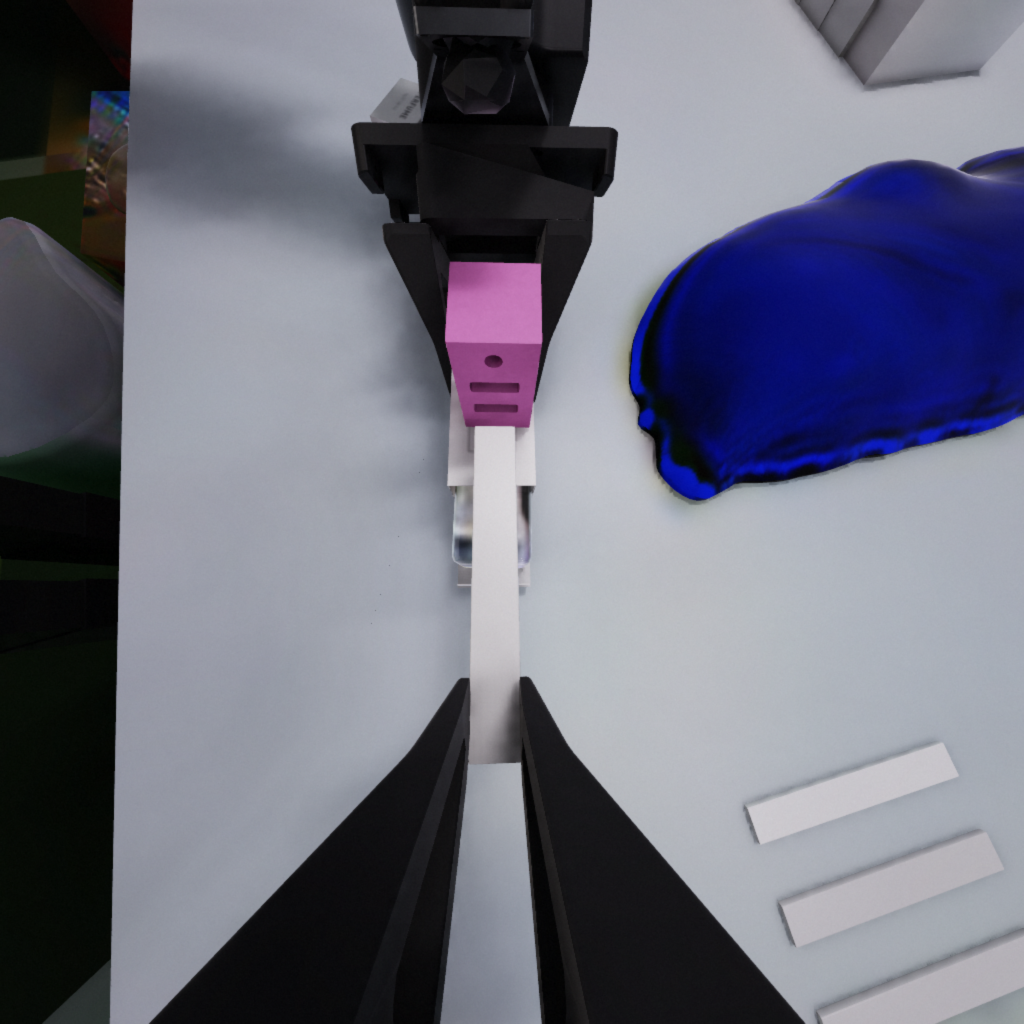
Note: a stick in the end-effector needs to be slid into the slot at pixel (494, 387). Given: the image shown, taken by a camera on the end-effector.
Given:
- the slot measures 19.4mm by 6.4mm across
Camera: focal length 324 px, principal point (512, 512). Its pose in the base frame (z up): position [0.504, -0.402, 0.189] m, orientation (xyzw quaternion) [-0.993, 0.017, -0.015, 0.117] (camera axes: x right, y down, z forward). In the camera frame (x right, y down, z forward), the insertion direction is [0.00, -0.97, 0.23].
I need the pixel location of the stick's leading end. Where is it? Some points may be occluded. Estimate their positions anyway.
(494, 427)

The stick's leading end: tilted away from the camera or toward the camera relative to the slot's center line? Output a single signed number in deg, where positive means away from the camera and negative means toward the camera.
4

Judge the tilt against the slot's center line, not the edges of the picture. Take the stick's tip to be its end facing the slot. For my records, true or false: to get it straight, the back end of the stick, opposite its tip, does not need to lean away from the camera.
False

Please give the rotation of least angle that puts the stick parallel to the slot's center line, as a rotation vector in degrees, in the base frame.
[4, 0, -1]

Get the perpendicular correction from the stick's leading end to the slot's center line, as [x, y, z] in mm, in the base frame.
[-0.1, 0.0, 5.6]

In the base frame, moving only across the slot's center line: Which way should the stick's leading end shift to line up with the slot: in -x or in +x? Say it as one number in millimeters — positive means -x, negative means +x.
0.1

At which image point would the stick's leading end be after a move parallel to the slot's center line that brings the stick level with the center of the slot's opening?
(495, 395)

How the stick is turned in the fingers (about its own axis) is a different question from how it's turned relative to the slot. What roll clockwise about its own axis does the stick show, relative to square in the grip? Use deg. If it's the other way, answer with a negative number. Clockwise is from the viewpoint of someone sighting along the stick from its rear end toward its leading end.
1

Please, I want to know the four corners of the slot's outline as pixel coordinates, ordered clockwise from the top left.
(469, 382), (520, 383), (519, 392), (470, 392)

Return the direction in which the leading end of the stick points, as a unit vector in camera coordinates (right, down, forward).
[-0.02, -0.96, 0.30]

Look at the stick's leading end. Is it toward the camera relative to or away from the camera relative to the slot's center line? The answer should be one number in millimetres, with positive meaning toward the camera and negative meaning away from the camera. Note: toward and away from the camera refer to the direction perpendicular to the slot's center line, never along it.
-5.6

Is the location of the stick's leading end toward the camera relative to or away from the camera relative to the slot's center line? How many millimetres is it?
away, 5.6 mm

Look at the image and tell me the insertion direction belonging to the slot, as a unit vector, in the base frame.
[0.04, 1.00, 0.00]

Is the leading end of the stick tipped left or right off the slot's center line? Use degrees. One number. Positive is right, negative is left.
-1

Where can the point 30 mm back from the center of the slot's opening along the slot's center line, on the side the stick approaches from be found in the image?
(493, 459)

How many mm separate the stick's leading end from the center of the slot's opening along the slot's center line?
14.2 mm
